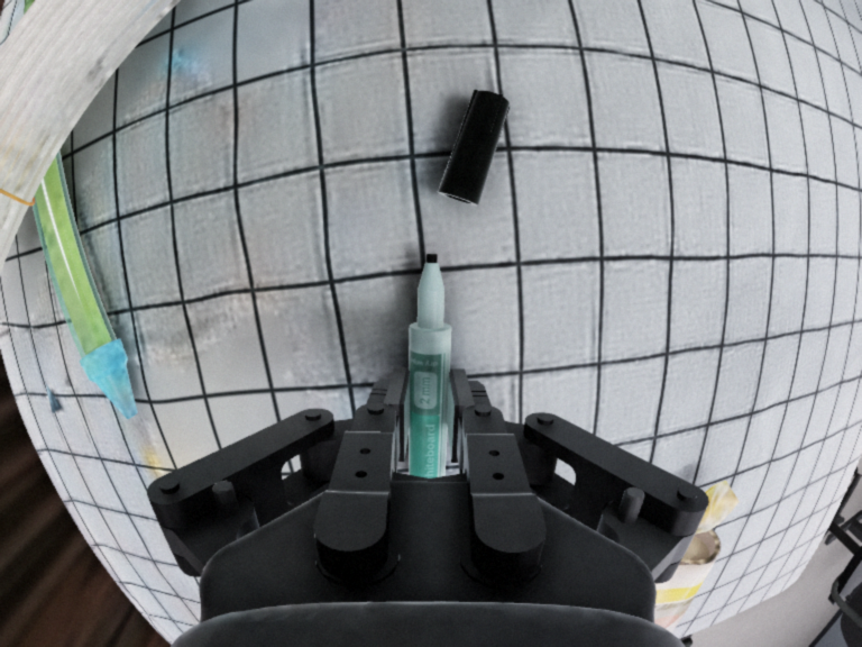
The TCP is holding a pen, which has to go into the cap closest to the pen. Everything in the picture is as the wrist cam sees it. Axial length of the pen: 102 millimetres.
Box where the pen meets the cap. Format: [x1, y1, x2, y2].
[350, 170, 530, 350]
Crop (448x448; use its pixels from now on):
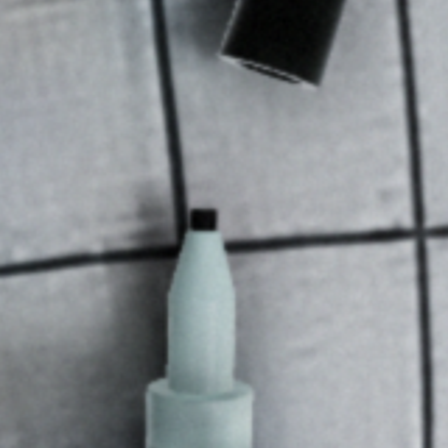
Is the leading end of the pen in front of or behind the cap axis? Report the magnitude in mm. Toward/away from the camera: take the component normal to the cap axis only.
Can't tell exactly from this view: probably between 11.0 mm in front and 9.0 mm behind. I'd look again from closer, or from another side.
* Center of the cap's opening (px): (269, 73)
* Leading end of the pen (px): (204, 209)
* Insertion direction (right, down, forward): [0.31, -0.92, -0.23]
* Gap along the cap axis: 22.3 mm
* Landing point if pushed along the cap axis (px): (251, 67)
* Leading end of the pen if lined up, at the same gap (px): (221, 215)
